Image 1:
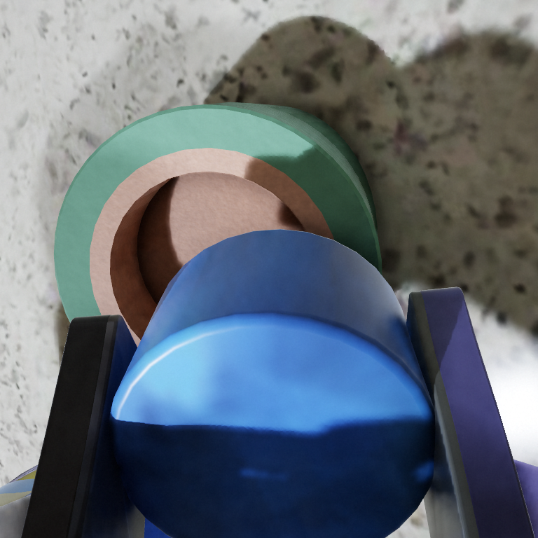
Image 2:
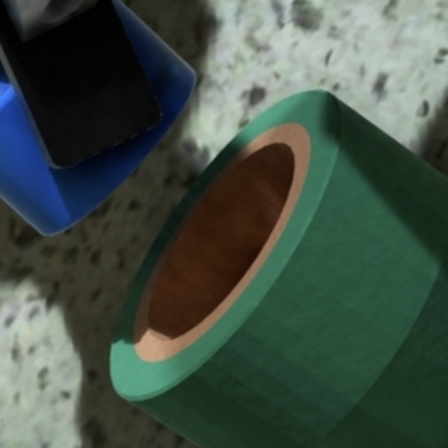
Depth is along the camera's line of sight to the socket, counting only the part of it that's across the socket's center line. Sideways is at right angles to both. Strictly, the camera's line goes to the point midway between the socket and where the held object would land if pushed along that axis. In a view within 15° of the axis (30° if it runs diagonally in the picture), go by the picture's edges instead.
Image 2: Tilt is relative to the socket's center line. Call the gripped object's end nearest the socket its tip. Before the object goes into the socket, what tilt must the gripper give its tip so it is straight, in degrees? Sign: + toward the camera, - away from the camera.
-5°
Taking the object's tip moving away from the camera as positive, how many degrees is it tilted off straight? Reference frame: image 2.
-5°
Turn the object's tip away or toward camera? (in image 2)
away
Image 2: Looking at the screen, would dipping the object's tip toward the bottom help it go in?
No
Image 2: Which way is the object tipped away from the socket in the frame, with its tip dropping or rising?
dropping
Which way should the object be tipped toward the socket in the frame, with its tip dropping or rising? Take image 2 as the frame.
rising
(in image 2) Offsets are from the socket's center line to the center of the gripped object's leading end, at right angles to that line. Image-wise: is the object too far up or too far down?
Too far up
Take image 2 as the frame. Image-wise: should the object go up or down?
Down
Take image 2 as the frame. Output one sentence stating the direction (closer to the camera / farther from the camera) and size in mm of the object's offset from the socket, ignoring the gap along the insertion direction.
The object is 16.0 mm farther from the camera.
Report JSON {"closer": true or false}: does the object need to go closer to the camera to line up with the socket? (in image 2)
{"closer": true}
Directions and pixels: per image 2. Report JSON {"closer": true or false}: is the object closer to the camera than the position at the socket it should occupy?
{"closer": false}
